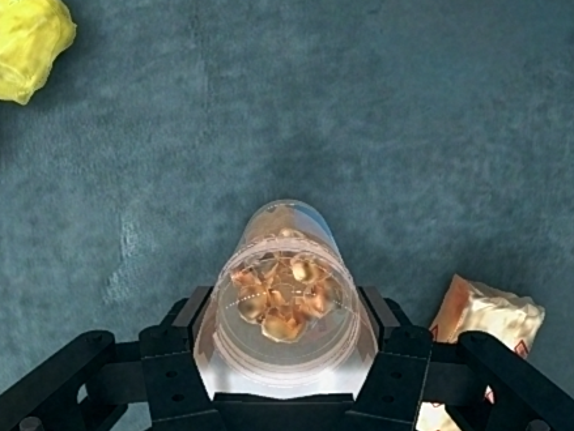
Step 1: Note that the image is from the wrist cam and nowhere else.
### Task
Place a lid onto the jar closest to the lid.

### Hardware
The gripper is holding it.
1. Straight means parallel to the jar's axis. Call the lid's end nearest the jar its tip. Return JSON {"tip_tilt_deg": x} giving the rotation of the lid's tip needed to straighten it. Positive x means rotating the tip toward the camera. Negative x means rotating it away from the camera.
{"tip_tilt_deg": -6}
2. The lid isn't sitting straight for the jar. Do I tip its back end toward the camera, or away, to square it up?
Toward
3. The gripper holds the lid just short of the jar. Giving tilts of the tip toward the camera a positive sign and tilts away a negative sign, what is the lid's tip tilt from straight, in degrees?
+6°
